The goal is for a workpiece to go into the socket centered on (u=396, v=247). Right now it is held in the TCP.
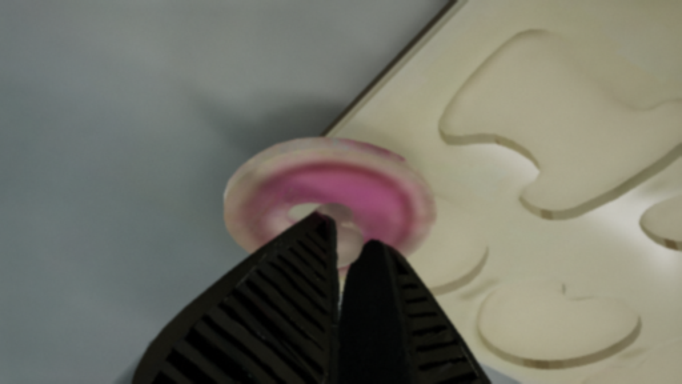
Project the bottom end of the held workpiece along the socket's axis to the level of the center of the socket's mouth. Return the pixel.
[334, 182]
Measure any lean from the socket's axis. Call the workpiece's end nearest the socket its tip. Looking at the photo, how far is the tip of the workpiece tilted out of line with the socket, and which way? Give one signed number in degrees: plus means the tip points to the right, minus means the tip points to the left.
-10°
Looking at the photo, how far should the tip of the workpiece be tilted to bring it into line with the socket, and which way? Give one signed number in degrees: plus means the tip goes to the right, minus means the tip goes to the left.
10°
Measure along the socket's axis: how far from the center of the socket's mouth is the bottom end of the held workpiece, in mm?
8 mm
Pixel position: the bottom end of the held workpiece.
[330, 210]
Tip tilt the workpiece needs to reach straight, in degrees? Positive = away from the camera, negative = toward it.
+2°
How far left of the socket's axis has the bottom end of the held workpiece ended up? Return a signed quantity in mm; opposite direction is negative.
+15
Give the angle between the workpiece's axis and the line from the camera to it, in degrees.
50°
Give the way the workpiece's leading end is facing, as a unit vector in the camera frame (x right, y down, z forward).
[-0.09, -0.74, 0.66]
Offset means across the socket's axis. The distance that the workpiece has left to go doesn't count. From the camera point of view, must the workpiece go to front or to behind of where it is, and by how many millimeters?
To behind, 21 mm
